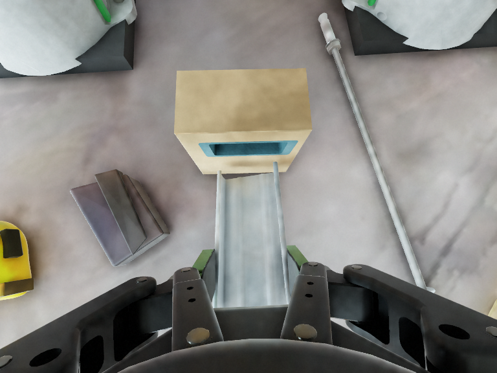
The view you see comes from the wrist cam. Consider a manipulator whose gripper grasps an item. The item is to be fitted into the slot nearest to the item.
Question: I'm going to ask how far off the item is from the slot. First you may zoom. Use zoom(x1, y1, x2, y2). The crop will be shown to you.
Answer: zoom(80, 90, 360, 370)
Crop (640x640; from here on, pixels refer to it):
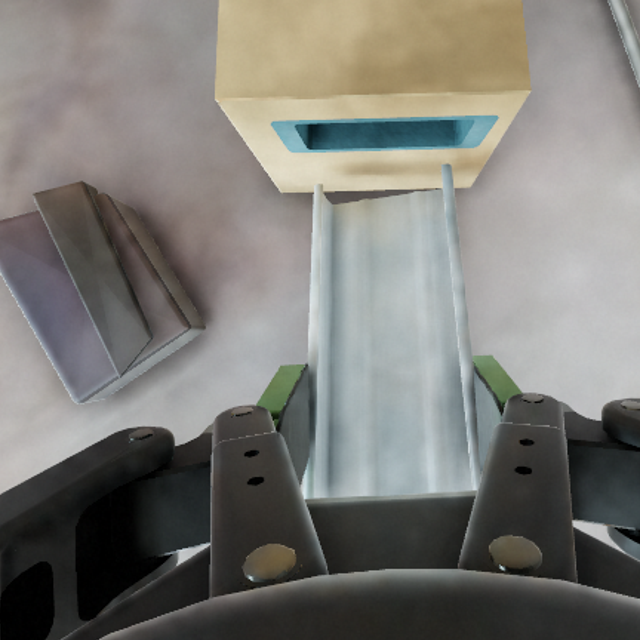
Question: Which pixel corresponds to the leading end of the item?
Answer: (385, 186)
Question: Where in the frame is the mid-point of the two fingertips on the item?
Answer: (388, 395)
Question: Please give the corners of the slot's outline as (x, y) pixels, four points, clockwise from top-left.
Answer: (294, 124), (475, 119), (463, 145), (304, 150)
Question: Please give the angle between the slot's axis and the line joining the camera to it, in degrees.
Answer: 68
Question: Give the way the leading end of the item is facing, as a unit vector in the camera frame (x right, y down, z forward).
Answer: [-0.03, -0.89, 0.45]
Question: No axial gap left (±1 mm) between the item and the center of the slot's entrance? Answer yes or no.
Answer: No
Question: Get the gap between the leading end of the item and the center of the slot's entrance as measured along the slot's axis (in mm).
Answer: 9.3
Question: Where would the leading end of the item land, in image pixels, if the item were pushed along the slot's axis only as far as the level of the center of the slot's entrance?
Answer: (384, 161)
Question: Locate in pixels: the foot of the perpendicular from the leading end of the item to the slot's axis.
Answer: (385, 163)
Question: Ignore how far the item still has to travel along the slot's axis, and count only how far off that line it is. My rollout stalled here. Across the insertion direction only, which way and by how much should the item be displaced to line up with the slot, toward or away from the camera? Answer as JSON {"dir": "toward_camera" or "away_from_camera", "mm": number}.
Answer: {"dir": "toward_camera", "mm": 24.1}
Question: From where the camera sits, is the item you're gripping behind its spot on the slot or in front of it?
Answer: Behind
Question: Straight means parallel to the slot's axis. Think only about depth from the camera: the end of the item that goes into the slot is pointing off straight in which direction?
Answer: Away from the camera
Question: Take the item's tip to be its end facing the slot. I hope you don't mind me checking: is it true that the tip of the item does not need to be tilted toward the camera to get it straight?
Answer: No
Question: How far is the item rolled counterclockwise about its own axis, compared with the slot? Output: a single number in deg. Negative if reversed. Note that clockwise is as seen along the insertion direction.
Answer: 14
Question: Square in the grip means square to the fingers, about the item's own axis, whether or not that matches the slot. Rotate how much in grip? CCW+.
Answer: -13°
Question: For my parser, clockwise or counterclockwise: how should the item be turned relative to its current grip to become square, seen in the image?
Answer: clockwise
